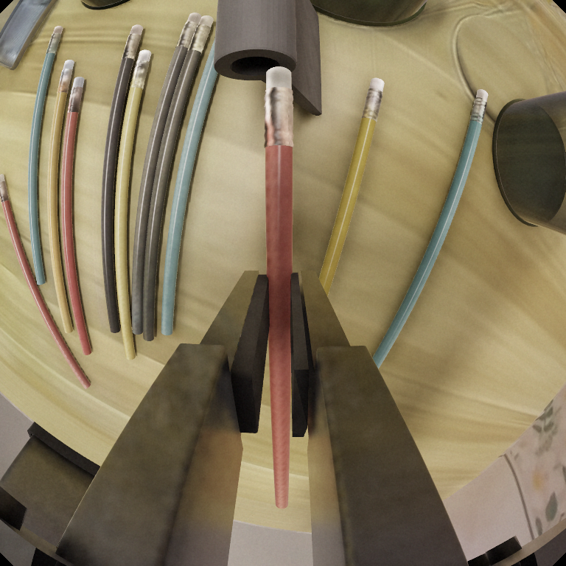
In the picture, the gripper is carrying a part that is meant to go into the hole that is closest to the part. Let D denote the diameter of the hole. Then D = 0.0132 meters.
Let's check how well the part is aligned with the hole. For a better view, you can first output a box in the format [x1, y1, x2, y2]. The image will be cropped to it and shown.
[200, 20, 370, 190]
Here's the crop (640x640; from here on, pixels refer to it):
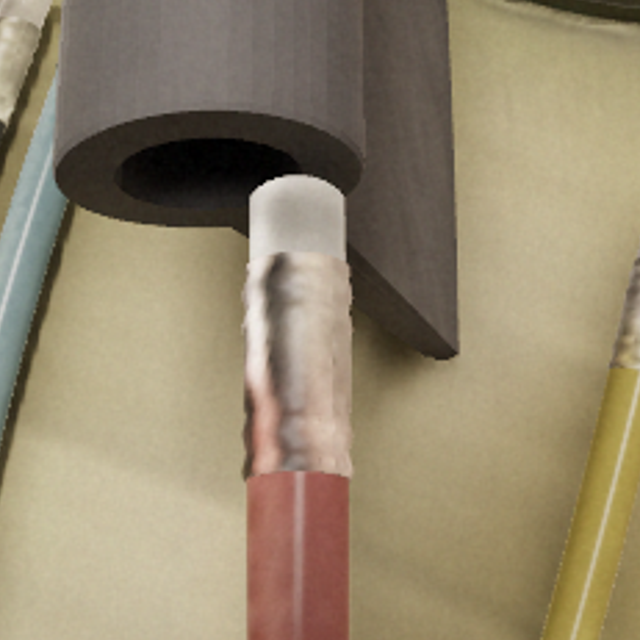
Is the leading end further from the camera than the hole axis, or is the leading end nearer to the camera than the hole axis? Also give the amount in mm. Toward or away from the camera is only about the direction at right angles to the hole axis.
0 mm
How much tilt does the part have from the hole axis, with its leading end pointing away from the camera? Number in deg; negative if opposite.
+3
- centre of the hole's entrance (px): (208, 176)
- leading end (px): (297, 190)
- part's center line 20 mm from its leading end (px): (297, 441)
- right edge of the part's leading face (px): (344, 191)
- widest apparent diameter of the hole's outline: 187 px
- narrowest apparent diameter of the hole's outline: 71 px
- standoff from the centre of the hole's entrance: 1 mm
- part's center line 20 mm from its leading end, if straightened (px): (298, 444)
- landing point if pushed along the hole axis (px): (297, 176)
